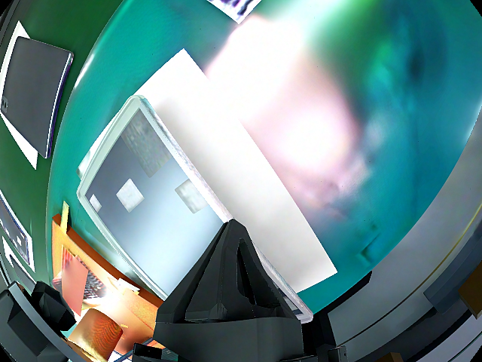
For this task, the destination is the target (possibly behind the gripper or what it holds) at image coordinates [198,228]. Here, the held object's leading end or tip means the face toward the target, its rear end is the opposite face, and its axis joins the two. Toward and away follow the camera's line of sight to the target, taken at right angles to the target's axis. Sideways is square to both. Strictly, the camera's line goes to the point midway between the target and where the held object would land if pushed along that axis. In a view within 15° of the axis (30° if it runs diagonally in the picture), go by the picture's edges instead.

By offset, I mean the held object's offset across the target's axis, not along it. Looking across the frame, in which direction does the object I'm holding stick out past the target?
To the left.
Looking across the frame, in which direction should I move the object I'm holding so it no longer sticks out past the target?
To the right.
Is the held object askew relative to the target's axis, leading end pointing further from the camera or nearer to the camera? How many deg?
10 deg nearer
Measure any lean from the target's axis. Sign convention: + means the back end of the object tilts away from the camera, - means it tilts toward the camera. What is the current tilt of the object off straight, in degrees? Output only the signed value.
+10
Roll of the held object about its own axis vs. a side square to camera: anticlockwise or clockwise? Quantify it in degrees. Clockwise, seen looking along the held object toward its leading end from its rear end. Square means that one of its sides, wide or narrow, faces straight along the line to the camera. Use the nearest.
19 deg clockwise
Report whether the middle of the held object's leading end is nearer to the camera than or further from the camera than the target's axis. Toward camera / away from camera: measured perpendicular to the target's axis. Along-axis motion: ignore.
further
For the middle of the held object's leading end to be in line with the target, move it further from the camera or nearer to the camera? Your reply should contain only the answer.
nearer
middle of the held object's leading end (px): (178, 257)
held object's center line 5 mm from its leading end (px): (175, 261)
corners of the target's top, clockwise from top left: (183, 48), (338, 272), (216, 322), (74, 170)
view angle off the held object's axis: 56 deg
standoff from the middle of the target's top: 32.4 mm
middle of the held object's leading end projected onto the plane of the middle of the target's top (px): (187, 239)
